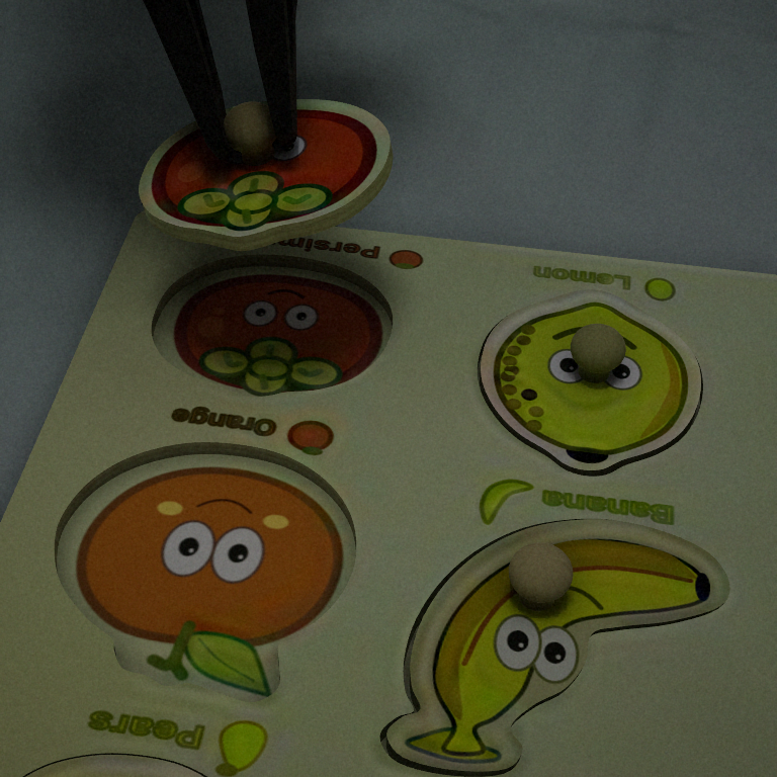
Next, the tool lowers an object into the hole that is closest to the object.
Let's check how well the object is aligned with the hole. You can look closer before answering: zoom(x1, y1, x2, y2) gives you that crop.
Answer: zoom(60, 70, 510, 520)
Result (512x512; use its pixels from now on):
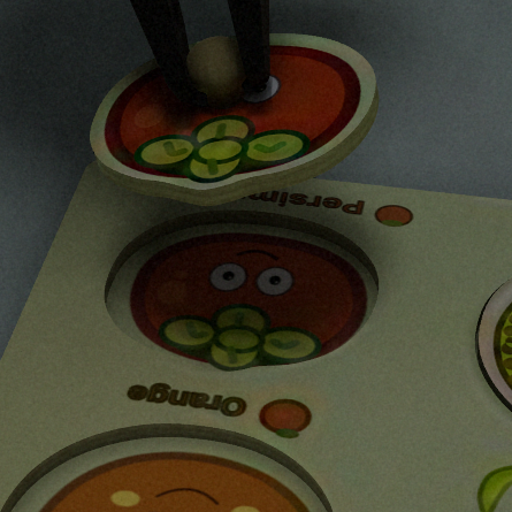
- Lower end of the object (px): (236, 122)
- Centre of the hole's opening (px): (242, 284)
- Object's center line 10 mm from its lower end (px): (224, 78)
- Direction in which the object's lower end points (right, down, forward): [0.16, 0.70, 0.69]
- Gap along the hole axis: 39 mm
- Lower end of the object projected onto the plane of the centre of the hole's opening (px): (243, 277)
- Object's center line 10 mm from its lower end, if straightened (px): (234, 77)
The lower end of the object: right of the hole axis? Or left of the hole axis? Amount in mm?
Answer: 0 mm
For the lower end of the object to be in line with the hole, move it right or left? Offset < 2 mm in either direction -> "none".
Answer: none
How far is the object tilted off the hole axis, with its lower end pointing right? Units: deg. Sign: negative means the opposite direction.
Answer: 11
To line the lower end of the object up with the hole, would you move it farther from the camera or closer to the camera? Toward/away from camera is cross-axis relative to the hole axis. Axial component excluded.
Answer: Closer
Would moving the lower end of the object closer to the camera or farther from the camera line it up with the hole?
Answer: Closer
